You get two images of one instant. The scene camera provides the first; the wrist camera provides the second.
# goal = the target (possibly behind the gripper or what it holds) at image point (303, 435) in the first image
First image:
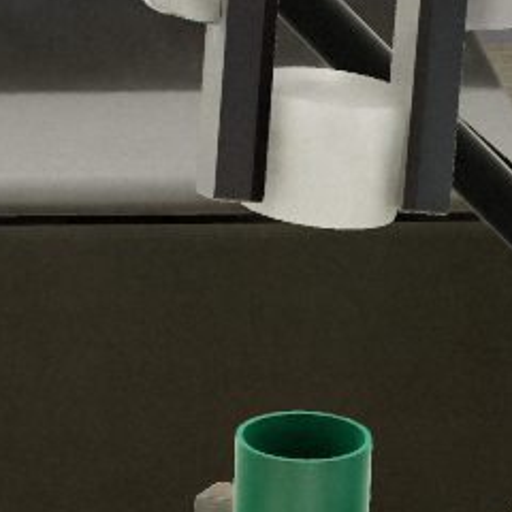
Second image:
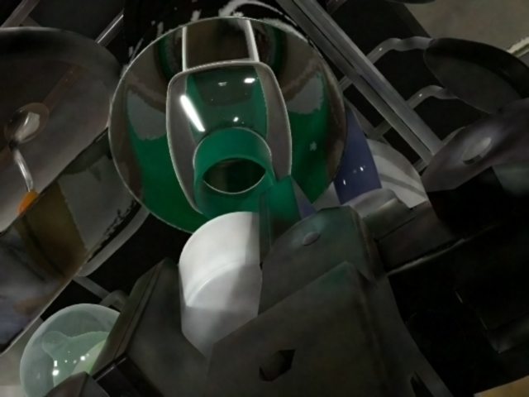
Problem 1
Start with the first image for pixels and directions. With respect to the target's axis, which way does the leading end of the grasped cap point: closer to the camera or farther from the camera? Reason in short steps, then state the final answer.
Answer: If it were straight, the grasped cap would be seen about 72° from end-on
It's seen about 75° from end-on
Its tail end leans 75 - 72 = 3° farther from the camera, so its leading end points closer to the camera
=> Closer

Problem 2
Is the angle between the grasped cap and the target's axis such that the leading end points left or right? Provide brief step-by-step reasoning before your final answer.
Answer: Leading end at x=316, y=206
10 mm back along its center line: x=325, y=140
If it were straight, that would be at x=317, y=140
The difference has a component of 7.2 px right
At about 6.91 px/mm, that's 7.2 / 6.91 = 1.0 mm
Its tail end leans asin(1.0 / 10) = 6° that way, so its leading end points left
=> Left

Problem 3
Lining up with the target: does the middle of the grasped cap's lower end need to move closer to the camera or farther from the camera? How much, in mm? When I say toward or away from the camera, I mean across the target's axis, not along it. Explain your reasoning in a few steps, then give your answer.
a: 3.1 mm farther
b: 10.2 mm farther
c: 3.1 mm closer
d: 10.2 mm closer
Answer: The first image: leading end at x=316, y=206, target at x=303, y=435
The second image: leading end at x=241, y=267, target at x=235, y=192
Let g be the gap along the axis, d the offset away from the first image's camera, and s the offset to the right in the first image
s ≈ 0.9 mm
In the first image it looks 33.4 mm out along the axis: 0.93 g + 0.37 d = 33.4
In the second image it looks 14.2 mm out along the axis: 0.49 g - 0.8 d - 0.35 s = 14.2
Solving: g = 34.7 mm, d = 3.1 mm
=> c

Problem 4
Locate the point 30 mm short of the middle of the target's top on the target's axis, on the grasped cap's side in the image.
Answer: x=309, y=244

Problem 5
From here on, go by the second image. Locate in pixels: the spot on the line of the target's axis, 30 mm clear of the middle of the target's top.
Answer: x=242, y=265

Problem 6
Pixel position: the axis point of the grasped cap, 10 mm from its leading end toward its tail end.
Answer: x=247, y=296

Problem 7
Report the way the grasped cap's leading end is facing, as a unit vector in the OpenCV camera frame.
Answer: [-0.15, -0.40, 0.91]

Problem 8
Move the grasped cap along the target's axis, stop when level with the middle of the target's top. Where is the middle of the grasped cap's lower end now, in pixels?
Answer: x=233, y=180

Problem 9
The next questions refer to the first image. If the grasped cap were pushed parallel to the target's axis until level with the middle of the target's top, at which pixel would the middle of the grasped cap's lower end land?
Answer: x=310, y=428

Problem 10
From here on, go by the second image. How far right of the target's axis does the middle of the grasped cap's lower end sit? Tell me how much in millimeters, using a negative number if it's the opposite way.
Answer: -0.4
